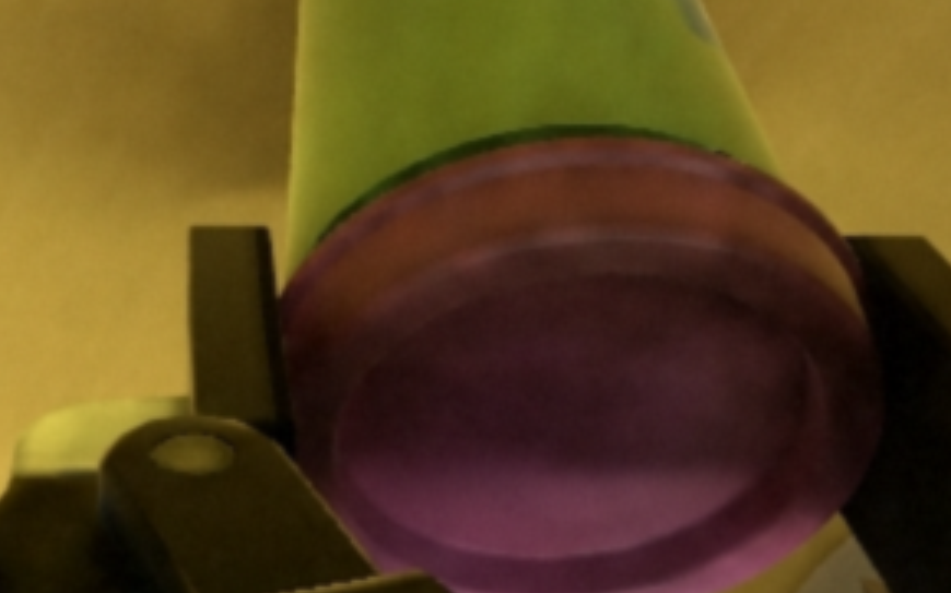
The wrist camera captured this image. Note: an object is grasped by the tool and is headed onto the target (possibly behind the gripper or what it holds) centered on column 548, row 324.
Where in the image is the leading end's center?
(558, 364)
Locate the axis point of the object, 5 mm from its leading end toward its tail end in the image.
(567, 410)
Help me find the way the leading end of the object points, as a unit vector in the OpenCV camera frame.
[0.02, -0.65, 0.76]
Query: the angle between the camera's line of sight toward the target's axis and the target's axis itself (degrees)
47 deg
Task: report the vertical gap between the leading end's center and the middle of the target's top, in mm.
6 mm
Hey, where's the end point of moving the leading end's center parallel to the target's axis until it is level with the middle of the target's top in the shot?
(547, 309)
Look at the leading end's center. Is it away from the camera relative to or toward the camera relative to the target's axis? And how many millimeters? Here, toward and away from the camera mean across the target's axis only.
Toward, 2 mm
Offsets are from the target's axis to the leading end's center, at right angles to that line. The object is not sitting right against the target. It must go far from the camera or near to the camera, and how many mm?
Far from the camera, by 2 mm.
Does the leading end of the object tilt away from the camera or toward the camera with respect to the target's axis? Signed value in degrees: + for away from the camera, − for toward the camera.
+1
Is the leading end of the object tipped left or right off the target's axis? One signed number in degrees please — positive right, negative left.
-1
